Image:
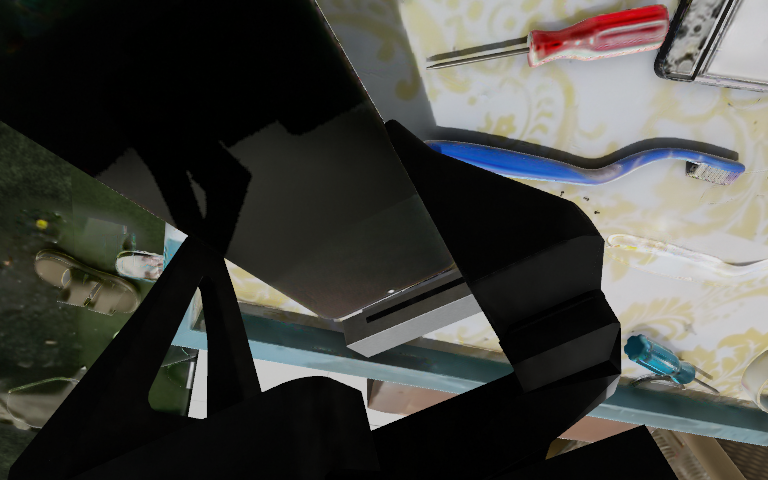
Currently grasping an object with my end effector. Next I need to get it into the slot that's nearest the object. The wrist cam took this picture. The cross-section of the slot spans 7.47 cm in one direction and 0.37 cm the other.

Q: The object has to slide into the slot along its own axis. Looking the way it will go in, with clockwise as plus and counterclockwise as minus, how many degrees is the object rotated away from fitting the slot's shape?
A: -1.7°
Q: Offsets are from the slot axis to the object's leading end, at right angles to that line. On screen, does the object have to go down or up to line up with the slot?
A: Up
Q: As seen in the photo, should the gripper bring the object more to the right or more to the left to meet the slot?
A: It should bring it more to the right.
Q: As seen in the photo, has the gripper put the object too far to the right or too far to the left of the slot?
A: It has put it too far to the left.
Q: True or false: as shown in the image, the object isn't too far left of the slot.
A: False
